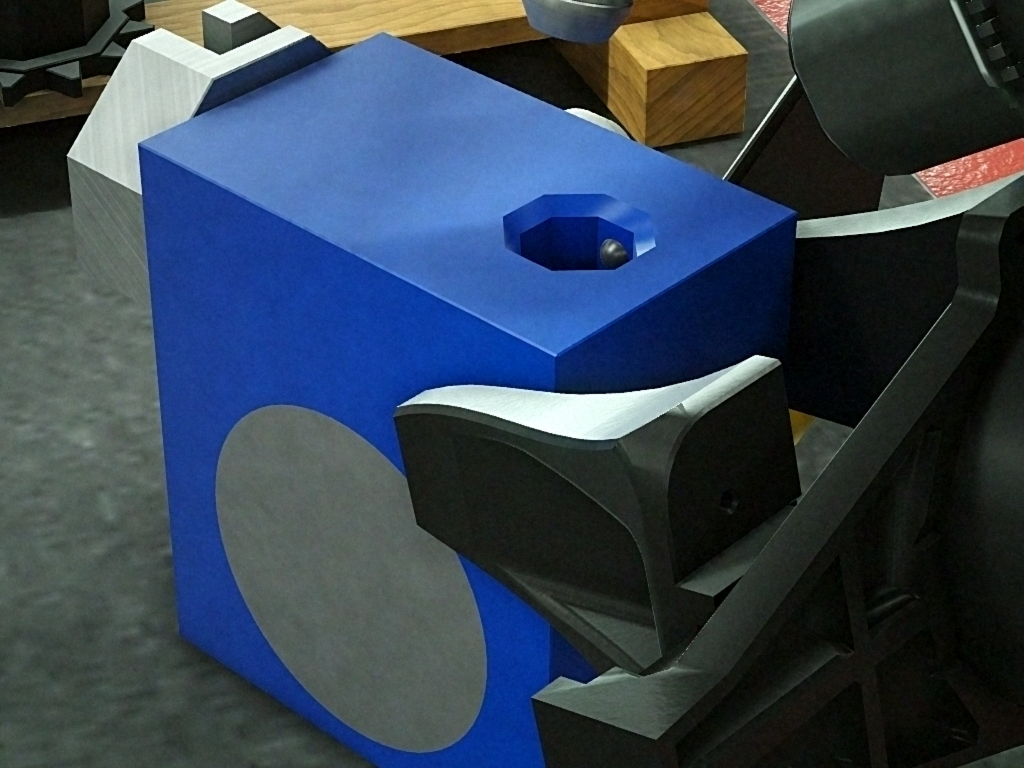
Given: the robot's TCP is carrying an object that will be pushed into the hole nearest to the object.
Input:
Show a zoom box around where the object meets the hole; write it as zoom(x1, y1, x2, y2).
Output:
zoom(350, 0, 800, 450)
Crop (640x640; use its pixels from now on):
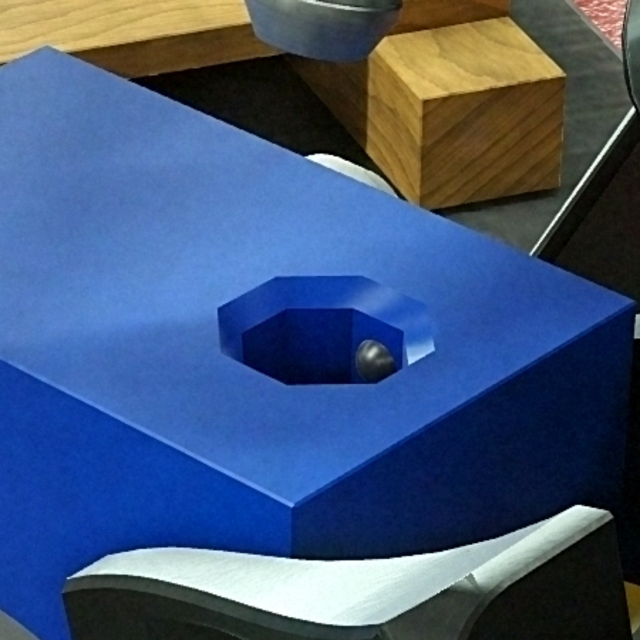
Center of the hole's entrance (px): [326, 329]
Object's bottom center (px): [311, 46]
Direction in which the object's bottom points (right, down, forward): [-0.19, 0.92, 0.34]

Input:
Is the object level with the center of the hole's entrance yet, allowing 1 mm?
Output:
No
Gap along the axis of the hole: 33 mm
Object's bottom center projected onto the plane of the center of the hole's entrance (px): [306, 338]

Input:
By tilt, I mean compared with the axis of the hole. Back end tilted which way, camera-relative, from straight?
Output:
Away from the camera.

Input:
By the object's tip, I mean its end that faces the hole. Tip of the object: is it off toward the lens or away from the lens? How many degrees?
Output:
Toward the lens, 14°

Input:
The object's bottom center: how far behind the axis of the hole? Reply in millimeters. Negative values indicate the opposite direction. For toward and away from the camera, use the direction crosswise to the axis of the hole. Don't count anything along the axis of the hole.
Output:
-2

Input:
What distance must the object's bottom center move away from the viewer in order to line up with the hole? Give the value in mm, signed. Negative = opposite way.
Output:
2
